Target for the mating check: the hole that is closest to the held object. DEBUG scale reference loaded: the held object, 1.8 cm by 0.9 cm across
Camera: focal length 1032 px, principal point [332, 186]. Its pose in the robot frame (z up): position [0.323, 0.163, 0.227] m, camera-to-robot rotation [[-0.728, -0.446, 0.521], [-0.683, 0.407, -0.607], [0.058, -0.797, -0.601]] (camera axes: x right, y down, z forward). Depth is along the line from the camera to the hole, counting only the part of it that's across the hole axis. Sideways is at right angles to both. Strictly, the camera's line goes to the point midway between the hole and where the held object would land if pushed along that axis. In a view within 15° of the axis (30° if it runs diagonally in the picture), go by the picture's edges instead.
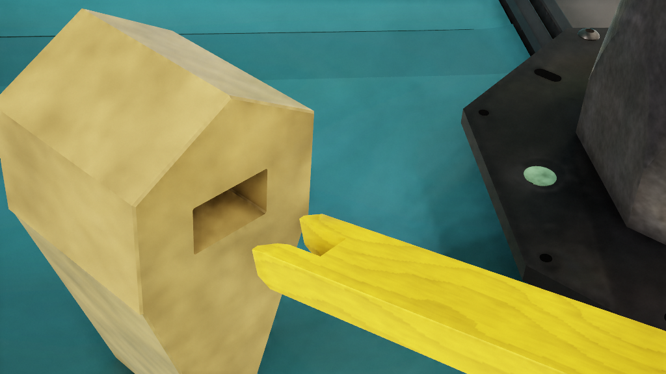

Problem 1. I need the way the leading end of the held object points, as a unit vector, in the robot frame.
[0.97, 0.00, -0.26]
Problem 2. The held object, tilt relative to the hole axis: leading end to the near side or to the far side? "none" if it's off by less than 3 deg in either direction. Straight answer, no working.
far side
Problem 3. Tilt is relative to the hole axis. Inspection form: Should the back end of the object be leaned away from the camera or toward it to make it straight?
The back end should be leaned 12° away from the camera.
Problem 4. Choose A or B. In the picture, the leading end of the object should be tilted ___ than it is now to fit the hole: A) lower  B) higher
B
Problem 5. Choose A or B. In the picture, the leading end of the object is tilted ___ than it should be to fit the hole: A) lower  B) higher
A
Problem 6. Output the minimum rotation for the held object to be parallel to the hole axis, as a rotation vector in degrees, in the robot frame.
[0, -15, 0]
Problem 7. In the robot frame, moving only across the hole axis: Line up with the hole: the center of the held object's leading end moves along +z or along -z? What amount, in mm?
-z, 0.1 mm
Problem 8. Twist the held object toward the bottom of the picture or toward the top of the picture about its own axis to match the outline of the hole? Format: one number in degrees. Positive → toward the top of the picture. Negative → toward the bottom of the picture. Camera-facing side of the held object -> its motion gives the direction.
+2
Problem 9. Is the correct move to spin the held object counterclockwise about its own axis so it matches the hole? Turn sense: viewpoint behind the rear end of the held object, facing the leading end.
no
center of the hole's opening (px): [231, 211]
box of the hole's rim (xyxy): [192, 168, 267, 255]
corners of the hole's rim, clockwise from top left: [192, 209], [267, 168], [266, 213], [193, 255]
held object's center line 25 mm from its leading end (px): [367, 278]
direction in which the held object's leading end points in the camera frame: [-0.72, -0.22, 0.66]
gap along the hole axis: 15.7 mm
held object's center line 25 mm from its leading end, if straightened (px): [368, 304]
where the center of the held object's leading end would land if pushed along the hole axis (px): [230, 211]
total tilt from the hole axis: 15 deg
